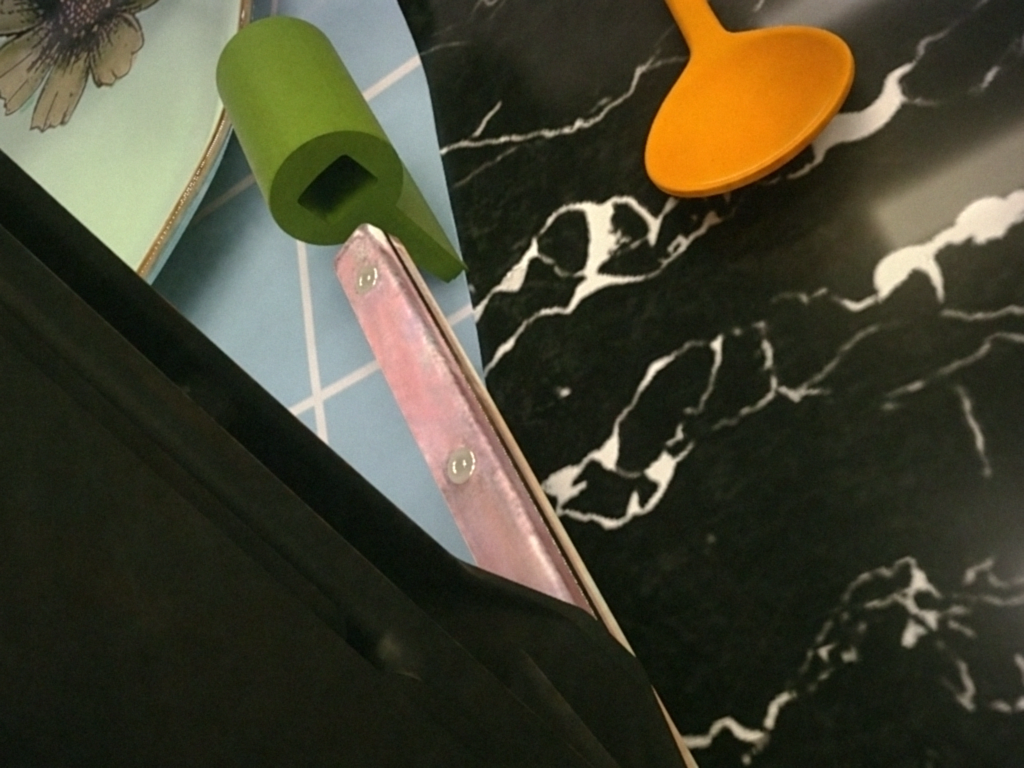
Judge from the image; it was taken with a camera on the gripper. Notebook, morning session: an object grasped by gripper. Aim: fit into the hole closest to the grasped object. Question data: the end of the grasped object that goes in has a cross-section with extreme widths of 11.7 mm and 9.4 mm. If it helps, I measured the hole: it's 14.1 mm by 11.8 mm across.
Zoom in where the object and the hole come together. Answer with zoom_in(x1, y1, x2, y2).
zoom_in(210, 120, 560, 470)
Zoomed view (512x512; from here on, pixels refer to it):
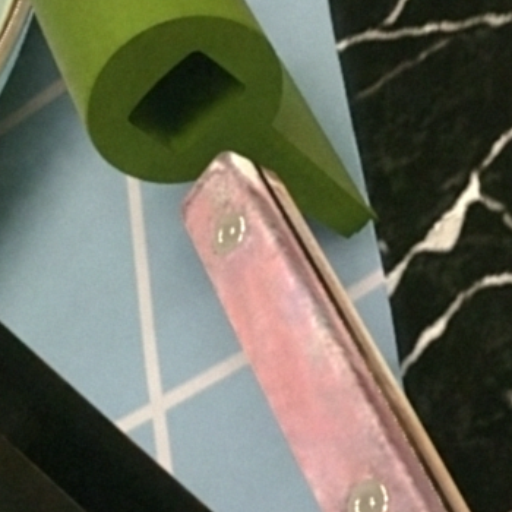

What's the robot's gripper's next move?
Turn the object 9° clockwise, as seen from its rear end. Then guide it straight in.

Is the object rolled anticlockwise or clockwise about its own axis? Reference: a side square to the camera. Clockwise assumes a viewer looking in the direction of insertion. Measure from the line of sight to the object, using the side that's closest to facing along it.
Anticlockwise
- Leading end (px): (223, 185)
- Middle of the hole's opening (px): (187, 103)
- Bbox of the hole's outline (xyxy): [121, 45, 251, 157]
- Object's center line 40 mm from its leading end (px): (335, 397)
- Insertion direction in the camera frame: [-0.40, -0.69, 0.61]
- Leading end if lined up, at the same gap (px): (229, 184)
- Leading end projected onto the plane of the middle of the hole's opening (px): (182, 104)
